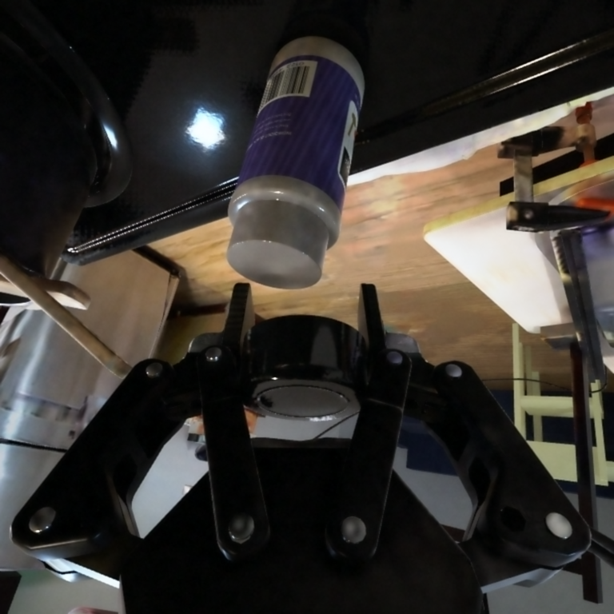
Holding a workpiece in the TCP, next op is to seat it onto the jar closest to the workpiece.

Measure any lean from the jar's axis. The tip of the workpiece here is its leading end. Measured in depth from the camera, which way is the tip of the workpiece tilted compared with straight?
Away from the camera
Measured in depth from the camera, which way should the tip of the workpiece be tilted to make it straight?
Toward the camera
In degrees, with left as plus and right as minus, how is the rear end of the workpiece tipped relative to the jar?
-7°
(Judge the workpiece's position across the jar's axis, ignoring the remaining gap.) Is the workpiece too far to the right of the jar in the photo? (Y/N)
Y
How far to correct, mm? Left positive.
17.7 mm
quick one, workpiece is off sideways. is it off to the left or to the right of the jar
to the right
